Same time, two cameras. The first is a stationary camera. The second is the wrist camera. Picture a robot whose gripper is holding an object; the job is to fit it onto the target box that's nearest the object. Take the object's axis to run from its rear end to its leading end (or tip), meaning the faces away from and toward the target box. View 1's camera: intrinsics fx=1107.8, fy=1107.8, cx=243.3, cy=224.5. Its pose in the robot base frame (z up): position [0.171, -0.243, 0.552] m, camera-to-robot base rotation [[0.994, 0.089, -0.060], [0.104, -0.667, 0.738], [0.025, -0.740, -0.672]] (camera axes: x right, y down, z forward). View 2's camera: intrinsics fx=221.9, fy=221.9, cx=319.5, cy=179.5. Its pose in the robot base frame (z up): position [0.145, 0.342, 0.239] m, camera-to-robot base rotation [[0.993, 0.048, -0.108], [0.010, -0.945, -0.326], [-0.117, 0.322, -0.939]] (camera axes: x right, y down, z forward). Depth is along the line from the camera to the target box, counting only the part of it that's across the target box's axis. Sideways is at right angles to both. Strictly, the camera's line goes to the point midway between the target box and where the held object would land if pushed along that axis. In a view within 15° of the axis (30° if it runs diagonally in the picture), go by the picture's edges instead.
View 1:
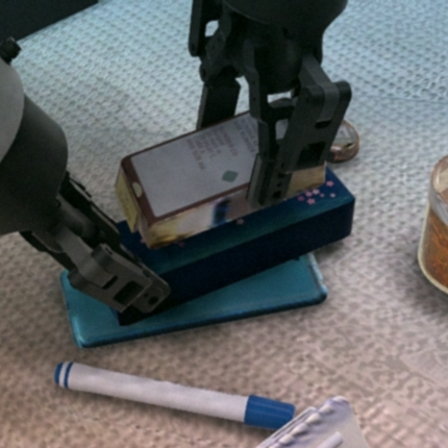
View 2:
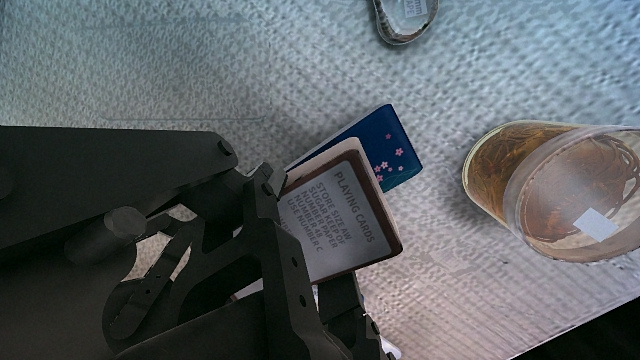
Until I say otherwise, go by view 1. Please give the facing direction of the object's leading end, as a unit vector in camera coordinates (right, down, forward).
[0.02, 0.68, 0.74]

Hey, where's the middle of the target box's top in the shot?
(224, 215)

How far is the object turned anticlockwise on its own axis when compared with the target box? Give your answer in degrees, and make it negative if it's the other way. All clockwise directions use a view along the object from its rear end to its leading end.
-3.3

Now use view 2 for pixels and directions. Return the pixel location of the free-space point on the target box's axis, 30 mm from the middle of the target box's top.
(294, 221)

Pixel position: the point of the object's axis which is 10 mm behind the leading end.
(290, 232)

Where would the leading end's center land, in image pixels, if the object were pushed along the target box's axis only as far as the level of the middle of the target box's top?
(302, 204)

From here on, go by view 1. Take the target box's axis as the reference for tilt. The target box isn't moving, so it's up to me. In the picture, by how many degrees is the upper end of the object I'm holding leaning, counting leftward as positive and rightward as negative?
2.7°

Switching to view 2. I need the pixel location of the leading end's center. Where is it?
(294, 222)

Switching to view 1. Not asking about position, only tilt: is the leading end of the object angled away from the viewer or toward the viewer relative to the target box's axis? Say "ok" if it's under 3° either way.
Away

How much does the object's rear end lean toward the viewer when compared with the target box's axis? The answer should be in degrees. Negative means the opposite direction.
5.2

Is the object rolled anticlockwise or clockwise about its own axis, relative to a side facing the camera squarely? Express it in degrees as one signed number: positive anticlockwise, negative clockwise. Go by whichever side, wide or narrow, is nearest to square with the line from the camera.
23.6

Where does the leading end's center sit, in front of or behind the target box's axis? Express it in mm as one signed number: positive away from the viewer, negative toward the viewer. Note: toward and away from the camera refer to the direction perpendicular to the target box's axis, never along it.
-2.1

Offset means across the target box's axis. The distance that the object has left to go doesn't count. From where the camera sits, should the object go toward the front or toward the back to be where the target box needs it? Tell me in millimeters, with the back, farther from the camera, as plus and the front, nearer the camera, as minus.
+2.1 mm

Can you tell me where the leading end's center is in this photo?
(222, 184)

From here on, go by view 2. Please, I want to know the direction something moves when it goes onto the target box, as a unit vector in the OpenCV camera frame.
[0.12, -0.32, 0.94]

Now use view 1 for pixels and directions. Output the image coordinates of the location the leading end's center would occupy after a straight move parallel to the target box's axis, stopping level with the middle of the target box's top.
(222, 217)

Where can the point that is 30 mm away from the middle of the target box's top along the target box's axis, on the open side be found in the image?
(224, 178)

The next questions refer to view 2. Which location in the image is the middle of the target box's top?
(303, 201)
